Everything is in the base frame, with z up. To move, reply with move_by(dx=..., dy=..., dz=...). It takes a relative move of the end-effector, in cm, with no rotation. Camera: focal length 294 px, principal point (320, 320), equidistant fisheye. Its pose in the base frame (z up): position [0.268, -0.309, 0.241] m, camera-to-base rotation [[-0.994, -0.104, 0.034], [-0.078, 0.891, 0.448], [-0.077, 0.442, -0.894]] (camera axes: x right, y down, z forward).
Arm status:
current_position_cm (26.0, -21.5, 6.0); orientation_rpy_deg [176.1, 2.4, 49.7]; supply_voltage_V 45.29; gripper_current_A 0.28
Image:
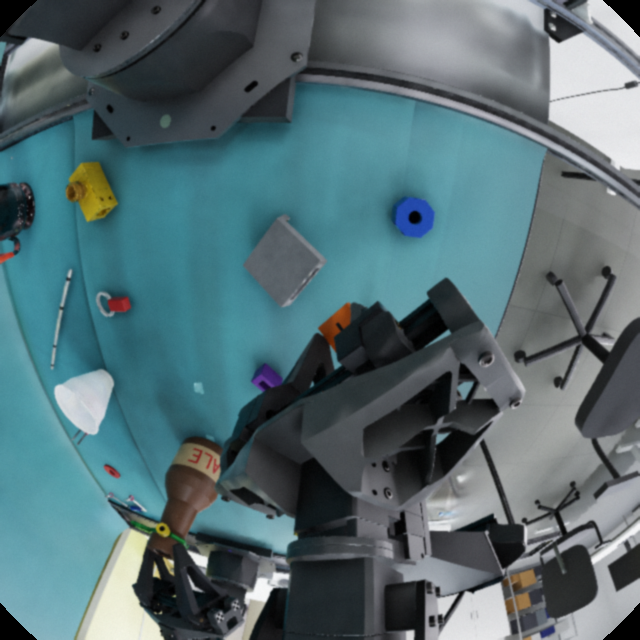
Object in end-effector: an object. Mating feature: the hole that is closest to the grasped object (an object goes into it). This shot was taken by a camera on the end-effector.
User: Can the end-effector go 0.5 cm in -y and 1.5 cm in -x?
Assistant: move_by(dx=-1.5, dy=-0.5, dz=0.0)
